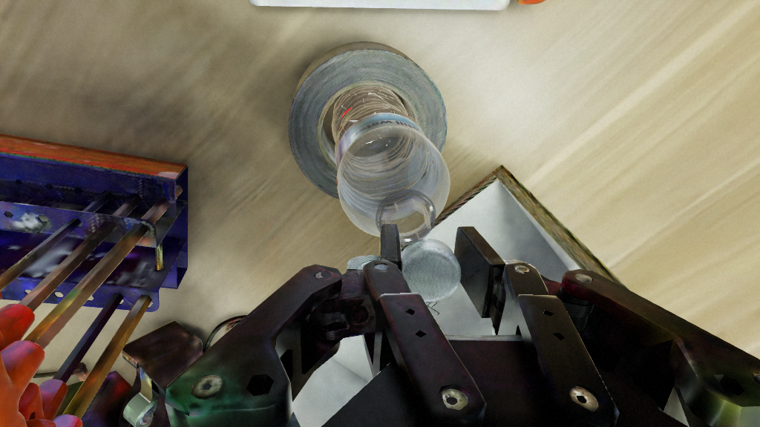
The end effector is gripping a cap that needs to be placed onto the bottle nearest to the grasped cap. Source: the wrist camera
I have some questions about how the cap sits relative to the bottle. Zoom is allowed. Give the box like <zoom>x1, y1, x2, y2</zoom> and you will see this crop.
<zoom>360, 180, 480, 300</zoom>
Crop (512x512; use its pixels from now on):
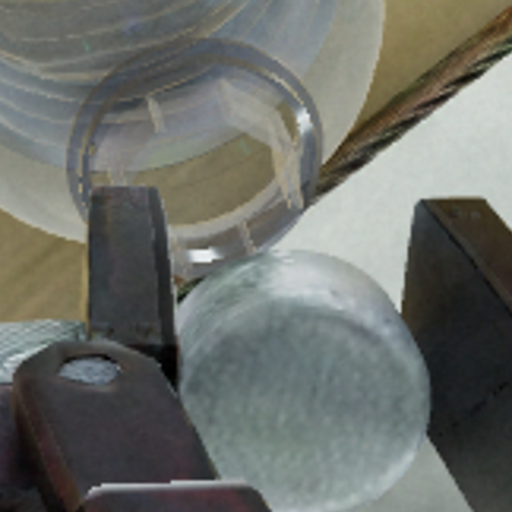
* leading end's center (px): (283, 363)
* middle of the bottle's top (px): (208, 198)
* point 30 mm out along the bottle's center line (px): (266, 366)
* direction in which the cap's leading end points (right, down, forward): [-0.07, -0.39, 0.92]
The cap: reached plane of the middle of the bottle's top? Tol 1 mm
no
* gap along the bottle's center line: 18.1 mm
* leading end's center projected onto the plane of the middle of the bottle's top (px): (248, 265)
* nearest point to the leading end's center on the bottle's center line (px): (241, 293)
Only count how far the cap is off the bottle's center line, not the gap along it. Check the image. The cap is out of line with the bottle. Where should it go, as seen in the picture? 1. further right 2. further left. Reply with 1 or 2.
2
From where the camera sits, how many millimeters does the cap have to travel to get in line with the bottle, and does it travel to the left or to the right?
1.6 mm, to the left
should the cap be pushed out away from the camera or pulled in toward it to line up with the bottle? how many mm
pulled in toward the camera, 10.2 mm
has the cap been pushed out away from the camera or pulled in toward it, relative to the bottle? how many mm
pushed out away from the camera, 10.2 mm
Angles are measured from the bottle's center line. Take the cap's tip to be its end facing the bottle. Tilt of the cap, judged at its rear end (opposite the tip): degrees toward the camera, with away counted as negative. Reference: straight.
7°
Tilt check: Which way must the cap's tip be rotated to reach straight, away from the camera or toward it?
The tip must be rotated 7° toward the camera.
